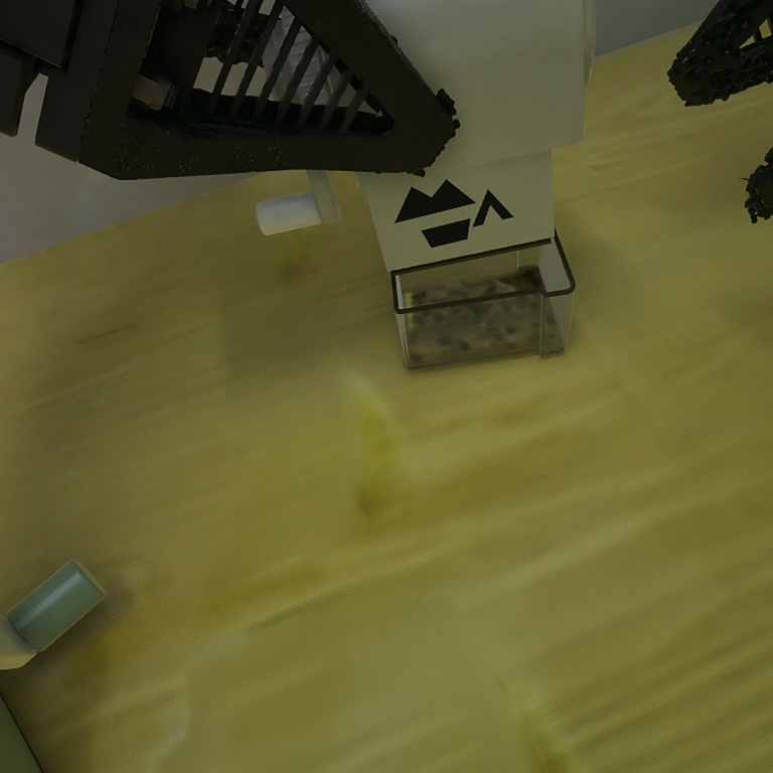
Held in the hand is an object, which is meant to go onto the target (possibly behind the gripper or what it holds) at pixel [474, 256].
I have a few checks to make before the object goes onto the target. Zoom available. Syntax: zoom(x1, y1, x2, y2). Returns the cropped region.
zoom(290, 0, 750, 460)
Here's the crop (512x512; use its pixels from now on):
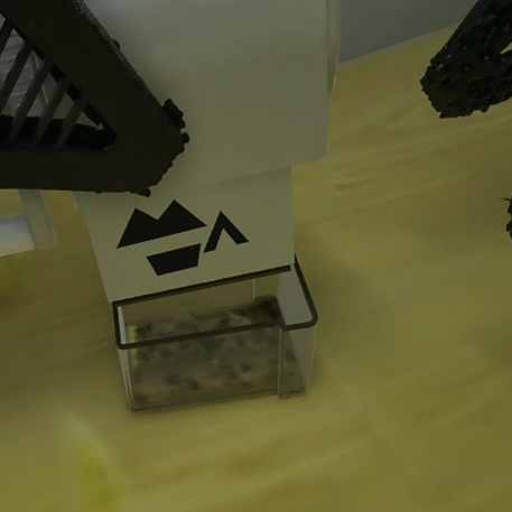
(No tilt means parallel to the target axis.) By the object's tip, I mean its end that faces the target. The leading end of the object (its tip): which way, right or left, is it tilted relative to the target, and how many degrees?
Right, 3°
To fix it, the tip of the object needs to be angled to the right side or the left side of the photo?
It needs to be angled to the left side.
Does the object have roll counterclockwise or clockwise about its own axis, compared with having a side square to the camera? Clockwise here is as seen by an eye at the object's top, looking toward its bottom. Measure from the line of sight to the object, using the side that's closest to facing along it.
Counterclockwise
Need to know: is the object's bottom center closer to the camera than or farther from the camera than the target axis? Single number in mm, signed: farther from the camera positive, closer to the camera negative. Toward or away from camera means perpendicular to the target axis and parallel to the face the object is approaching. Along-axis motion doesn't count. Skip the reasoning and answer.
2.9
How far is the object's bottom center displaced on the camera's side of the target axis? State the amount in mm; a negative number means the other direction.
-2.9
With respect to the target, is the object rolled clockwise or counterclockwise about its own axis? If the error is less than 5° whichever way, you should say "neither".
neither
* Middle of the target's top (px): (205, 285)
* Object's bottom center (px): (189, 236)
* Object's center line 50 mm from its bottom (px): (160, 57)
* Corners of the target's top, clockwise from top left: (106, 255), (285, 223), (323, 322), (116, 356)
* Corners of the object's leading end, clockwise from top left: (101, 209), (259, 173), (295, 270), (109, 308)
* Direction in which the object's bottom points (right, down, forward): [0.21, 0.64, 0.73]
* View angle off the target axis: 51°
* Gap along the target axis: 15.8 mm
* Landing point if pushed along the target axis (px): (193, 281)
